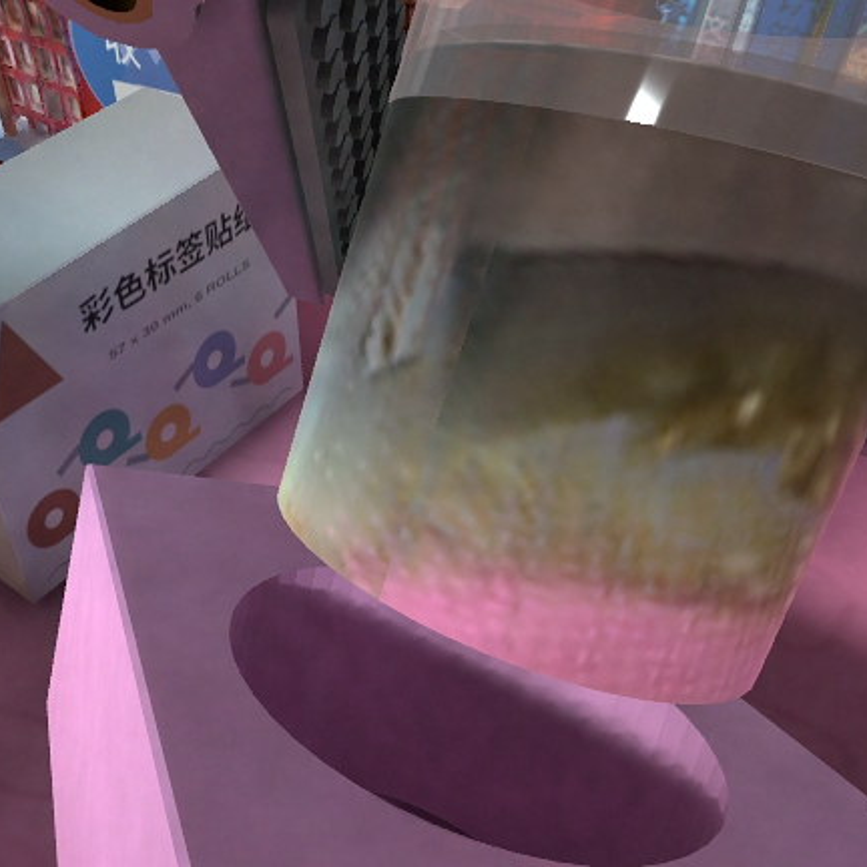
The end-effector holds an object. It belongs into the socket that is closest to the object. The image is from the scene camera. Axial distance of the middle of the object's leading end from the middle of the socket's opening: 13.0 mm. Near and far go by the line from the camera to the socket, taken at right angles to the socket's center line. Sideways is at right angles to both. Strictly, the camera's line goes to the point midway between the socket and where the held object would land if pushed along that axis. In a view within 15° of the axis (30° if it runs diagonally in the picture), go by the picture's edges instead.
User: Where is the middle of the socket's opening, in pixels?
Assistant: x=461, y=679
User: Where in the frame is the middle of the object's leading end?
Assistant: x=496, y=566
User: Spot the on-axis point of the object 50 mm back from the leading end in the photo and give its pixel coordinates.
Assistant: x=663, y=102
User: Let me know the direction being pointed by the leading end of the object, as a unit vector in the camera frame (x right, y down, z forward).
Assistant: [-0.24, 0.93, 0.26]
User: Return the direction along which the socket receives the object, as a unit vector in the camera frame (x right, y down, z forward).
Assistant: [-0.19, 0.95, 0.26]
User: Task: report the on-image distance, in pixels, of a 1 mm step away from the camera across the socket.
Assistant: 3.9
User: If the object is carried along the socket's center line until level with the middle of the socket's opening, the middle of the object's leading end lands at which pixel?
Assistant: x=465, y=669
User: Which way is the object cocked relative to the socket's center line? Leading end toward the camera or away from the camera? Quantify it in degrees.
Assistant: Toward, 1.4°
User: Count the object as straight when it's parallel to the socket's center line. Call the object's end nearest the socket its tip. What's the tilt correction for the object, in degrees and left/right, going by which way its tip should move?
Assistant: 3.0° right
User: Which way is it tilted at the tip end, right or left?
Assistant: left
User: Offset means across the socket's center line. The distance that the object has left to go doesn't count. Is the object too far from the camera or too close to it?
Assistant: Too far from the camera, by 2.7 mm.
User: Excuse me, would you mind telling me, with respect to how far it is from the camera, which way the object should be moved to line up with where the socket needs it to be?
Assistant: Nearer the camera
